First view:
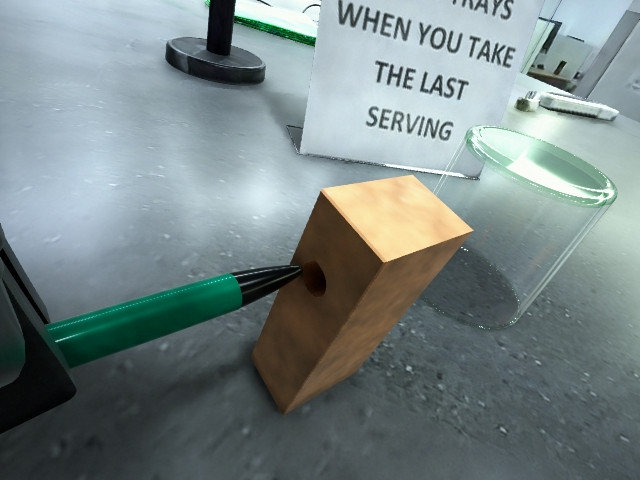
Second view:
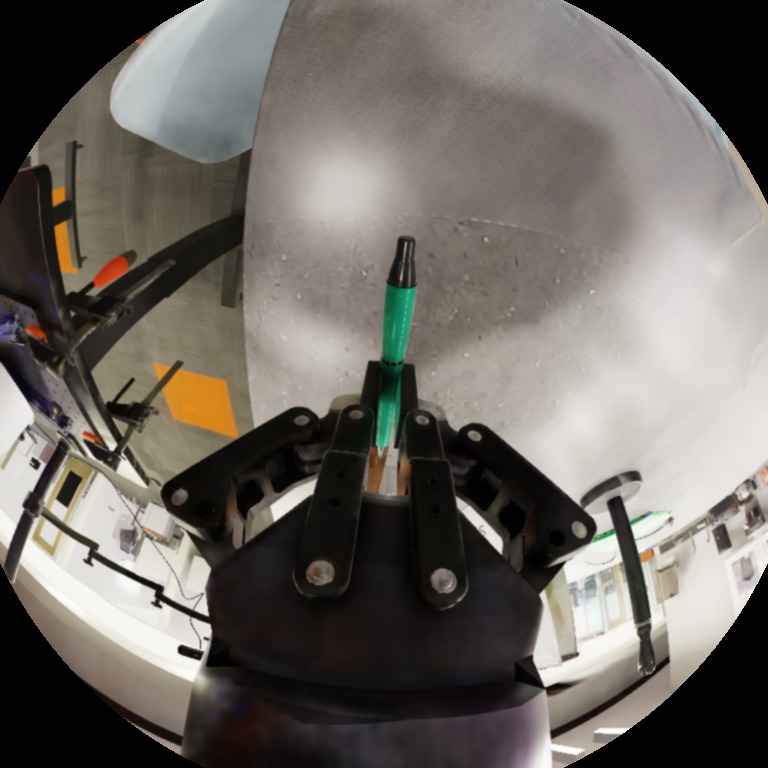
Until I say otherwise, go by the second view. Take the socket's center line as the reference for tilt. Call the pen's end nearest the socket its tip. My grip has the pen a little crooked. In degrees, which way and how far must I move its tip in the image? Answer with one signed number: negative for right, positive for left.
2°

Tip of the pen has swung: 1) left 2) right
2

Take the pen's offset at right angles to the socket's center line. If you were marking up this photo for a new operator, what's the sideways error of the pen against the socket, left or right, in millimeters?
Right, 6 mm

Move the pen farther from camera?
No

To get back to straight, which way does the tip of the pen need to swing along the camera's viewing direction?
Toward the camera

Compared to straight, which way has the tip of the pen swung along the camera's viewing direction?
Away from the camera

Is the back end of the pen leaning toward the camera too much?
Yes
